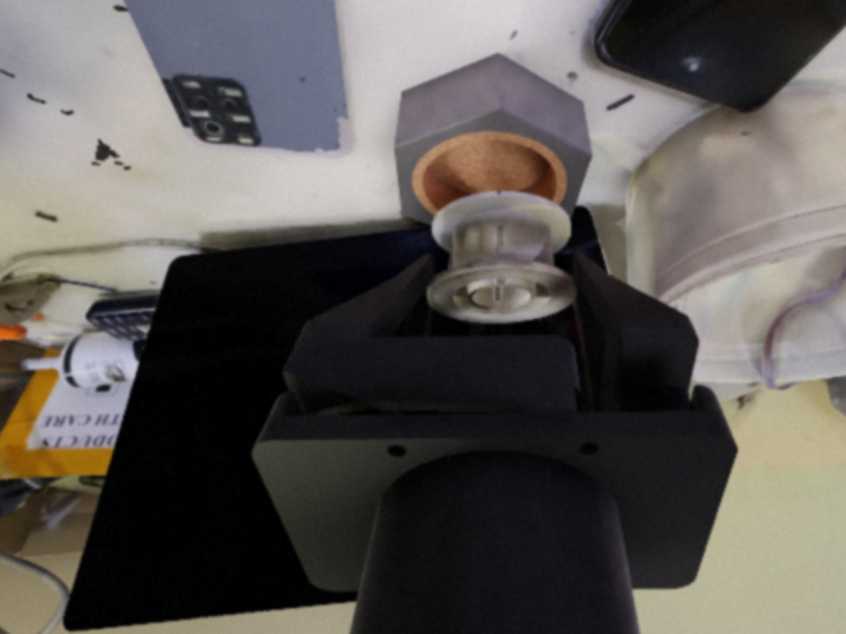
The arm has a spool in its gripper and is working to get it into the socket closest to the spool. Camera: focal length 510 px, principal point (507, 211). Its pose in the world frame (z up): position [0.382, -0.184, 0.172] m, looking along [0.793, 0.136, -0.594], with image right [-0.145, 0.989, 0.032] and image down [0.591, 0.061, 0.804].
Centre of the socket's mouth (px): (491, 188)
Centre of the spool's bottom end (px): (502, 229)
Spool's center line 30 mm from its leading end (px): (502, 297)
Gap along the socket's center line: 20 mm
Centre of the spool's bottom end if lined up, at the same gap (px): (491, 225)
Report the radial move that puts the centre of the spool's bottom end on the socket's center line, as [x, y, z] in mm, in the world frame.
[-2.5, -4.9, 0.0]
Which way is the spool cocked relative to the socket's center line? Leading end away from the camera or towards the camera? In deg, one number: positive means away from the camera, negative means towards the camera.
-5
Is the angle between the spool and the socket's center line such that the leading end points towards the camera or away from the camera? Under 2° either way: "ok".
Towards
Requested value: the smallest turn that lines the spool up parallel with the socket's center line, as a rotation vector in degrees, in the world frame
[-1, -5, 0]
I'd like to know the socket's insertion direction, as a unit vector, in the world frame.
[0.00, 0.00, -1.00]
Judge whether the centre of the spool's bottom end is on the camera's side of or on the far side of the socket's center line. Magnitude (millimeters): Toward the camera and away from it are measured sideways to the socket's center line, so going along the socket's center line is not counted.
Far side, 3 mm
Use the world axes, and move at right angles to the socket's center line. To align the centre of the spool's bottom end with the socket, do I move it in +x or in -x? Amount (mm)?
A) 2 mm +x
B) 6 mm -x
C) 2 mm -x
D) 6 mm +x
C
